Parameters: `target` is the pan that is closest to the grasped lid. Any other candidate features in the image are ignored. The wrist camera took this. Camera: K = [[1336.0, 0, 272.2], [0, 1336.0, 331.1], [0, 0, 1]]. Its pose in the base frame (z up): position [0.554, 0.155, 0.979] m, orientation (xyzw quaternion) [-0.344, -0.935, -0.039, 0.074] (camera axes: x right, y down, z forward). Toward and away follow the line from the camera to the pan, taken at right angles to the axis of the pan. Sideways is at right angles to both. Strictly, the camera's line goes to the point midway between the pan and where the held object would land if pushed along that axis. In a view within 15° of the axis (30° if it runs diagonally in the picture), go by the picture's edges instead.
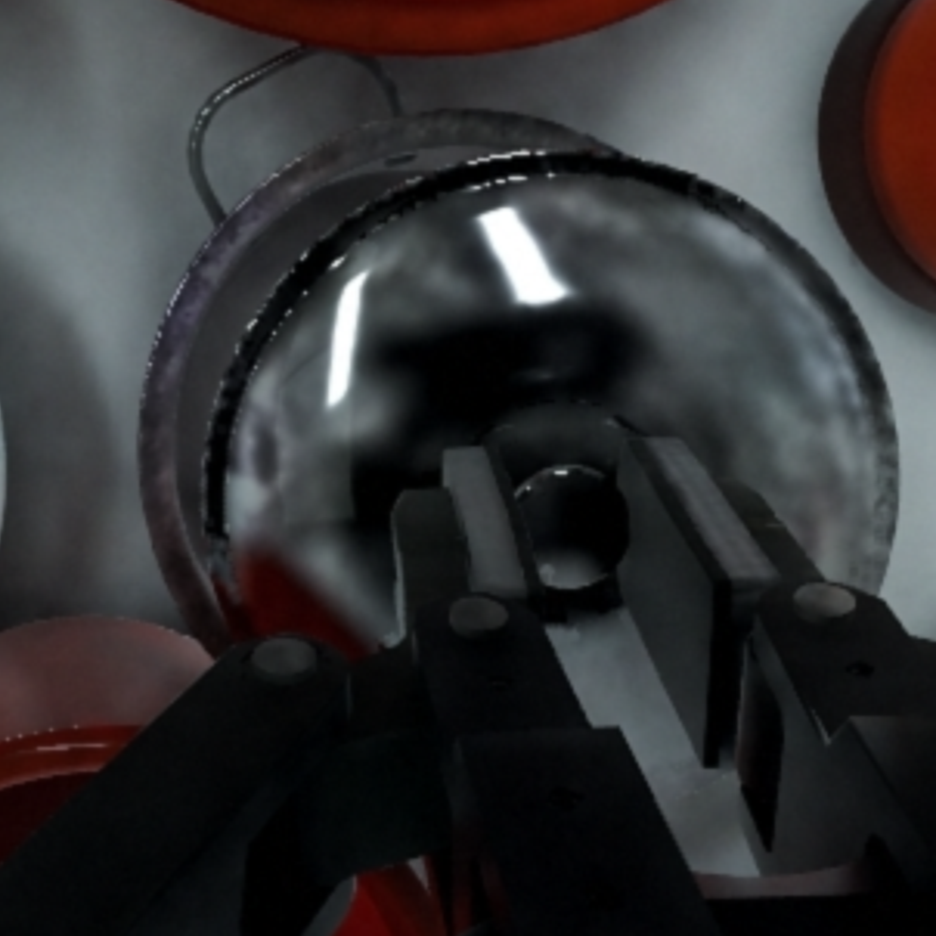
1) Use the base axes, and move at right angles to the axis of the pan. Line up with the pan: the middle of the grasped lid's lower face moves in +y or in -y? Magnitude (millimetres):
5.1 mm -y
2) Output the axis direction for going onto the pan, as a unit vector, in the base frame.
[0.00, 0.00, -1.00]
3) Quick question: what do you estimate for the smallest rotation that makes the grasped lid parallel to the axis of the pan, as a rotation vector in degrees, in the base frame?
[0, -12, 0]
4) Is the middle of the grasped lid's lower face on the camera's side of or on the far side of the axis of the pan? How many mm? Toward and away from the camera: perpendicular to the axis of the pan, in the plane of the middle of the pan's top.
3.8 mm to the far side
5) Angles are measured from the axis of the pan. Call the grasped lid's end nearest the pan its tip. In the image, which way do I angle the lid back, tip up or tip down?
Tip down
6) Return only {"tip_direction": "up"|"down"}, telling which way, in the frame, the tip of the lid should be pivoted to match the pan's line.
{"tip_direction": "down"}
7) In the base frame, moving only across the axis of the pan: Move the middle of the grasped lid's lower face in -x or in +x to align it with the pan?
-x
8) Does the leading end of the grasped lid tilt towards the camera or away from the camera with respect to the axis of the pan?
away
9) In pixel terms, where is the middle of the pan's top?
(471, 442)
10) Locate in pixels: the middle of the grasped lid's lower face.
(548, 499)
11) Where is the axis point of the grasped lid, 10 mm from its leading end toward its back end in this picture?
(565, 521)
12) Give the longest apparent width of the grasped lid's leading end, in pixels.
700
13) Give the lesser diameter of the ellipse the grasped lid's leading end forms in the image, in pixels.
666
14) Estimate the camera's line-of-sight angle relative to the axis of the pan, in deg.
19
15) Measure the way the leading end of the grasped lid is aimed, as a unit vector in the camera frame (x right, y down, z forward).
[0.00, -0.15, 0.99]
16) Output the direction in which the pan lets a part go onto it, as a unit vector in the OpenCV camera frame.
[-0.17, -0.02, 0.99]
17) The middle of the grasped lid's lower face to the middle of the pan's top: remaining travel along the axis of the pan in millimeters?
25.0 mm
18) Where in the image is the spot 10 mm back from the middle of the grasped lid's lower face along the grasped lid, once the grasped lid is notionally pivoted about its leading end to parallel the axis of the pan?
(578, 510)
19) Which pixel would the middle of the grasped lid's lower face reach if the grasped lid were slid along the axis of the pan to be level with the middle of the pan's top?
(486, 474)
